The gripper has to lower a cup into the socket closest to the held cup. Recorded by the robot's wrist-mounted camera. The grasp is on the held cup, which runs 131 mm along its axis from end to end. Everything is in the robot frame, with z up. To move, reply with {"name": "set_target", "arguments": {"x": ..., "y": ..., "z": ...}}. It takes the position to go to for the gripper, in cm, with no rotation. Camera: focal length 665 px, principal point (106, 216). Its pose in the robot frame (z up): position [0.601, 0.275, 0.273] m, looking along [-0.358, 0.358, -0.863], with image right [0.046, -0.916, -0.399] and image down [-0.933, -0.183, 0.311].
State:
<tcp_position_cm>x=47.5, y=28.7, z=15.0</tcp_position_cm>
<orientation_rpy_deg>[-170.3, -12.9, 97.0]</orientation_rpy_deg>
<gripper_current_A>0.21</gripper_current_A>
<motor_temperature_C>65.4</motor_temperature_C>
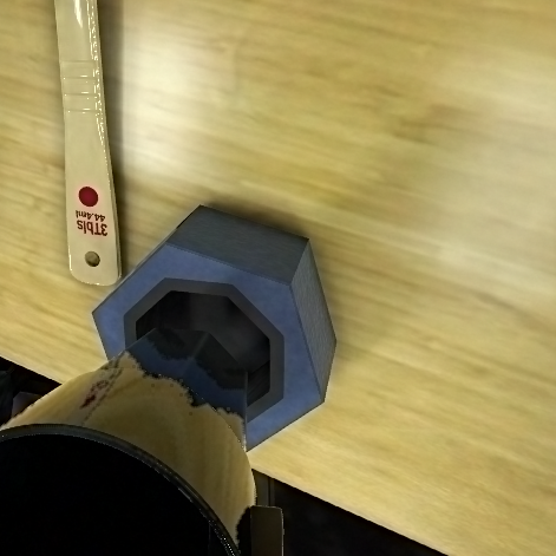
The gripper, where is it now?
x=47.5, y=28.7, z=15.0

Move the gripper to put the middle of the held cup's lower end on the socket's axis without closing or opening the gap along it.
{"name": "set_target", "arguments": {"x": 47.5, "y": 28.8, "z": 15.0}}
